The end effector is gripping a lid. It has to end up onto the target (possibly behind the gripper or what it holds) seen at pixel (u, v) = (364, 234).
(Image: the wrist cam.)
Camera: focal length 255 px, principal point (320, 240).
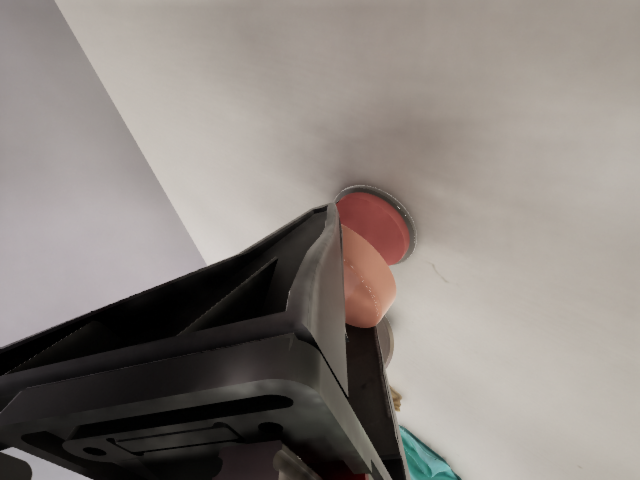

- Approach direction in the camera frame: [0.61, -0.60, 0.52]
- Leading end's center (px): (343, 266)
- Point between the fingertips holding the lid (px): (327, 267)
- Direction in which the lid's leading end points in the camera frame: [0.62, -0.60, 0.51]
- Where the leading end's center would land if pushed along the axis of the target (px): (374, 231)
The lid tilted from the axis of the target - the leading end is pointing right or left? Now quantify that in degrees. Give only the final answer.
Right, 0.6°
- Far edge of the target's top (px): (349, 252)
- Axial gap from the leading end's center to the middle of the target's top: 30 mm
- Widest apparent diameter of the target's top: 85 px
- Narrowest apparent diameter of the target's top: 54 px
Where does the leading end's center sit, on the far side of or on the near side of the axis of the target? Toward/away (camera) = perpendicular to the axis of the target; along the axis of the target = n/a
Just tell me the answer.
Near side
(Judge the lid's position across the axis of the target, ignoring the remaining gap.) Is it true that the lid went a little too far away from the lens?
No
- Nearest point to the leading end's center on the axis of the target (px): (334, 268)
